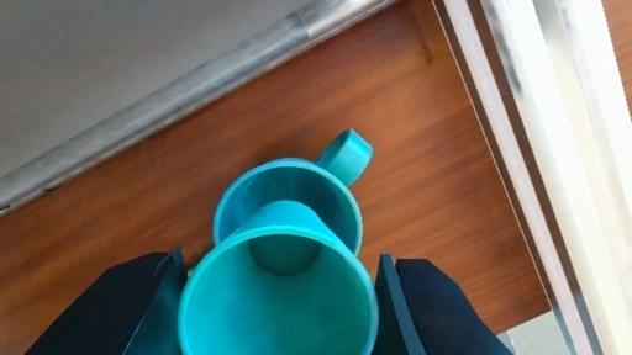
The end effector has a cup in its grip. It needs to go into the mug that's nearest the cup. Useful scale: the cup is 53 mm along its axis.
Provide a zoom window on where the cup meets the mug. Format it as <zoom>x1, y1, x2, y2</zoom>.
<zoom>90, 35, 410, 355</zoom>
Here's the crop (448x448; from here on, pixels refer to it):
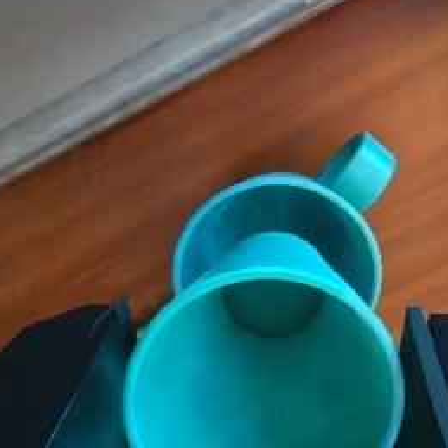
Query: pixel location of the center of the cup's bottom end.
(273,285)
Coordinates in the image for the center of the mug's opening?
(278,280)
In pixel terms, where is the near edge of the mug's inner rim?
(285,185)
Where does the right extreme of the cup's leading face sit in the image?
(329,288)
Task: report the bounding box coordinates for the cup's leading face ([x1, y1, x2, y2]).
[217, 231, 329, 338]
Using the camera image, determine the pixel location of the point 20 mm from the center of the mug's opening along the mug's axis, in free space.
(275,316)
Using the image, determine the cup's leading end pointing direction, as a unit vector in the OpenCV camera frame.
[-0.08, -0.14, 0.99]
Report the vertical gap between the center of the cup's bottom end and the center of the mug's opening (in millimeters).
4.6 mm
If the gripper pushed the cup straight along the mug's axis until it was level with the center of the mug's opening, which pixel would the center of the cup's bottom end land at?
(274,278)
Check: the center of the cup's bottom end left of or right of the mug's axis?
Left
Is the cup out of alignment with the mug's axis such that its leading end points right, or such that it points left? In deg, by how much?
Left, 0.6°
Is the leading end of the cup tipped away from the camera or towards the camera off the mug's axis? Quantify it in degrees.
Away, 6.8°
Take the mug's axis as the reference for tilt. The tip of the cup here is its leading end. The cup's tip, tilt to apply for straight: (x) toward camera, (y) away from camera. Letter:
x
